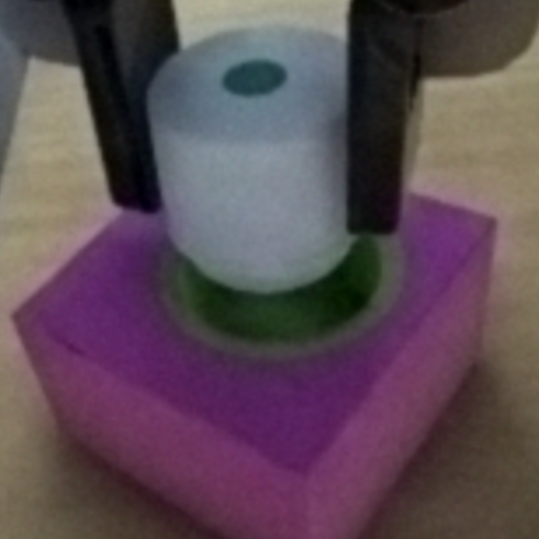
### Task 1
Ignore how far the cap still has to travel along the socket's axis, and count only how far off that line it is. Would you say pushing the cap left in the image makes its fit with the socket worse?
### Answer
Yes
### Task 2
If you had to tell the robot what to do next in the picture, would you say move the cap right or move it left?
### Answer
I'd say move it right.
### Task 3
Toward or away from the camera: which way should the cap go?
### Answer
Toward the camera
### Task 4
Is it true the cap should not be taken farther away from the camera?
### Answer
Yes
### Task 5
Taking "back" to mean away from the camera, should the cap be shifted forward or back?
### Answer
forward
